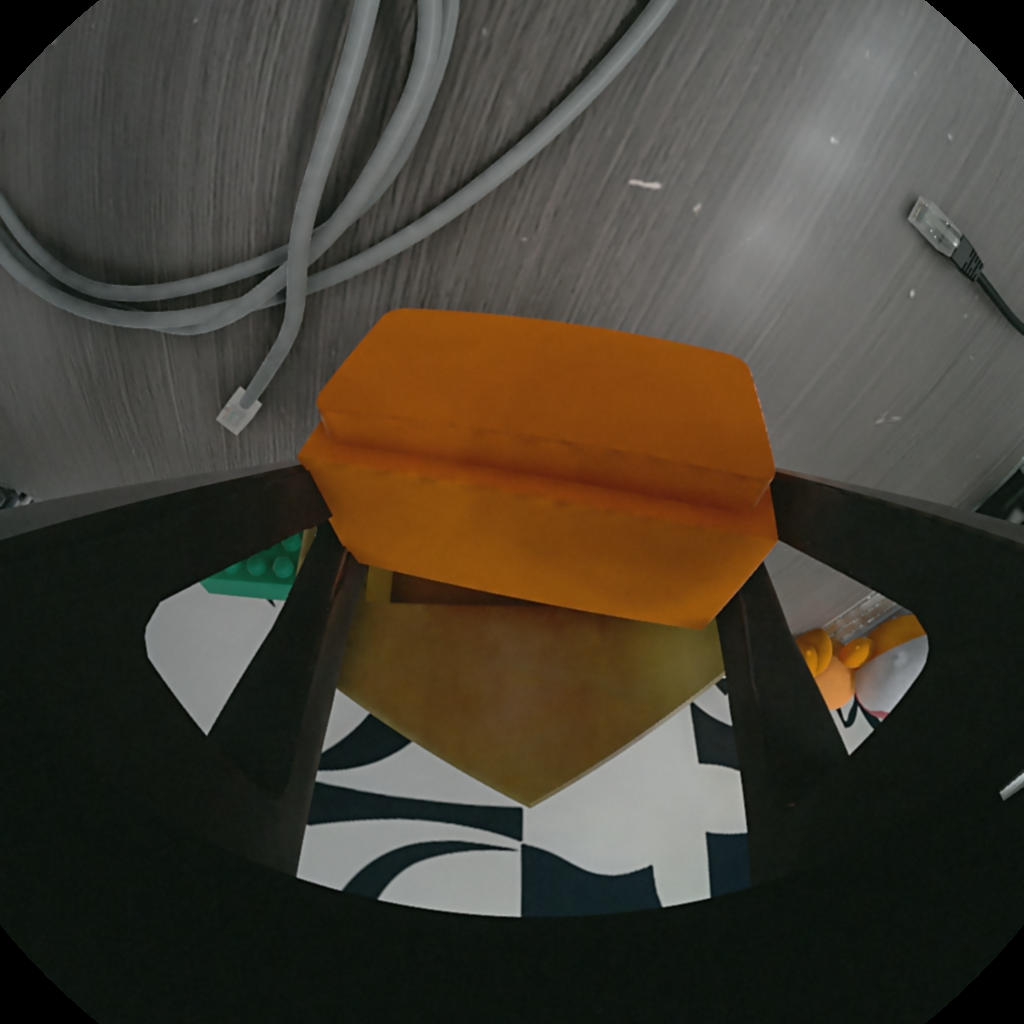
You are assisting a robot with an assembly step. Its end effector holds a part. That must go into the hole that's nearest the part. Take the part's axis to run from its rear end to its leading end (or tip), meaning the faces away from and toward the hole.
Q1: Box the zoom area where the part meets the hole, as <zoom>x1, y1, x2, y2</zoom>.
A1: <zoom>240, 160, 830, 750</zoom>
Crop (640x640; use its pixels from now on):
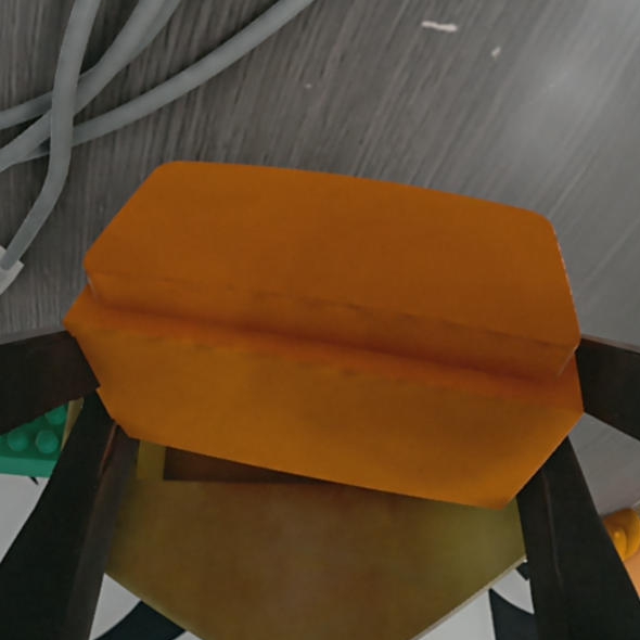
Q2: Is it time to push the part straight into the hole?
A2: Not yet. Tilt the part's rear end 3 deg right and 10 deg toward the camera, pivoting on its leading end. Twist it 13 deg counterclockwise, as seen from its rear end. Move the part 2.3 mm left and 3.9 mm away from the camera. Then slide it straight in.
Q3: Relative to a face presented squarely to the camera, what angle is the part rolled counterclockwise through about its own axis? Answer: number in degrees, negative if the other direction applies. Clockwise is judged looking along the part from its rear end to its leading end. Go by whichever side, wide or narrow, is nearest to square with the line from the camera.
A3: -7
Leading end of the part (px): (324, 391)
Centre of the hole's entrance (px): (311, 395)
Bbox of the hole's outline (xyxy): [135, 319, 482, 479]
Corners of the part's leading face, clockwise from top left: (186, 299), (499, 352), (502, 511), (119, 435)
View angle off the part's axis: 36 deg
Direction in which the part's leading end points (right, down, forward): [0.00, 0.60, 0.80]
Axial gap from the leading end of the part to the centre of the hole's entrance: 10.8 mm
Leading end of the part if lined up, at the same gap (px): (314, 369)
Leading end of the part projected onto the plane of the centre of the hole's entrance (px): (320, 415)
